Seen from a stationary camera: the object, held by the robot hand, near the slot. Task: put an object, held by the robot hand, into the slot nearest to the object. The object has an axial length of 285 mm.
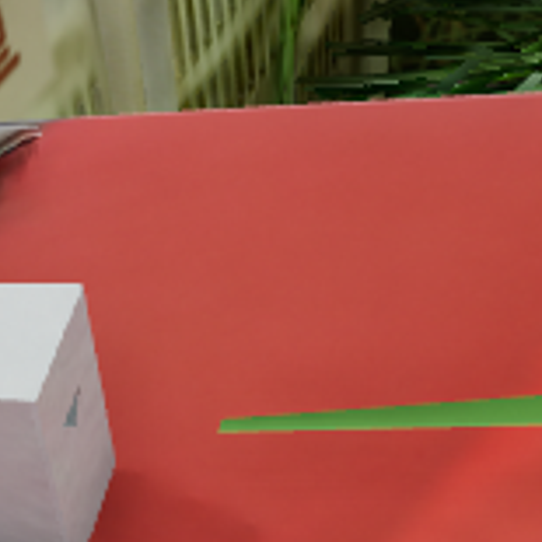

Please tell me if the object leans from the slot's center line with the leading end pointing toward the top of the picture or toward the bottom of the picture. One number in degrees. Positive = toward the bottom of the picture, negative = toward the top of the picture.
+6
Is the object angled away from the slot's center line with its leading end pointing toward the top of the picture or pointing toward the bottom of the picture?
Down
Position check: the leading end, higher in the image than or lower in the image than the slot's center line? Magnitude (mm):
Lower, 0.2 mm
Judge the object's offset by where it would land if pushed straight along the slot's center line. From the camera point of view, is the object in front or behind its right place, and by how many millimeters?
In front, 3.6 mm
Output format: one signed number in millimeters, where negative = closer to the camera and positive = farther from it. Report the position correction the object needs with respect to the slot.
3.6
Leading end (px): (220, 427)
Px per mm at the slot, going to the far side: 2.7
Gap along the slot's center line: 15.8 mm
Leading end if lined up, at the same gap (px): (227, 425)
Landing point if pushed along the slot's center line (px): (63, 417)
